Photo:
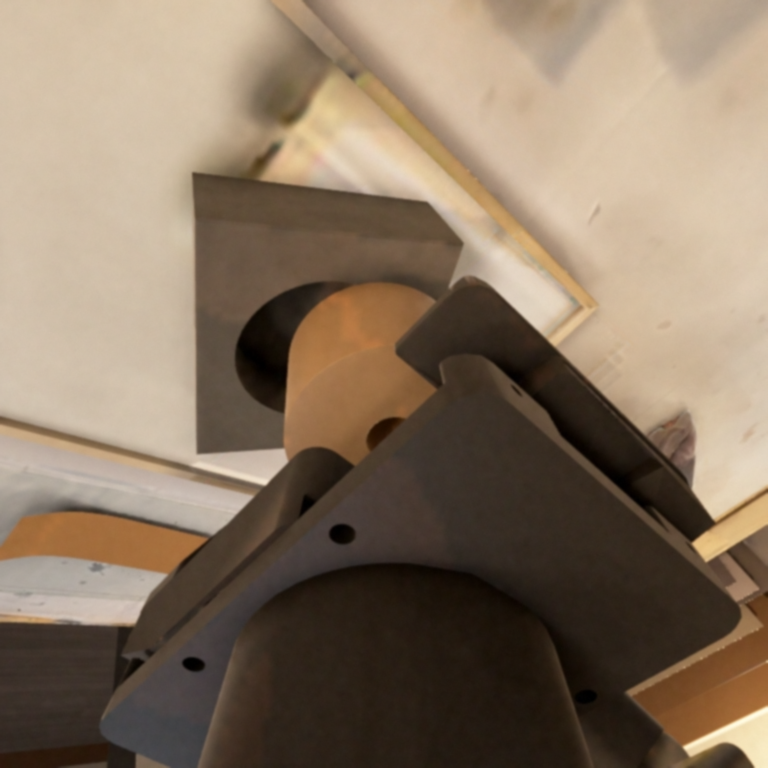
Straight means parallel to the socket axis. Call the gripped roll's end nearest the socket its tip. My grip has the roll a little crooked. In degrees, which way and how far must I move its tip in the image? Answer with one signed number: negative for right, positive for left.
7°
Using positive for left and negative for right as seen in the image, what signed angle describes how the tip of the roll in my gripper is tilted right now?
-7°
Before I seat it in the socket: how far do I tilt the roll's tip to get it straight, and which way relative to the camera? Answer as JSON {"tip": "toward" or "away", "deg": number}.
{"tip": "toward", "deg": 12}
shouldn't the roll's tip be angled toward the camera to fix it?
yes
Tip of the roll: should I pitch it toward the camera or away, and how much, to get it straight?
Toward, 12°
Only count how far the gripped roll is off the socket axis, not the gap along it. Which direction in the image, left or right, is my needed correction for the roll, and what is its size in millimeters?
Left, 19.1 mm
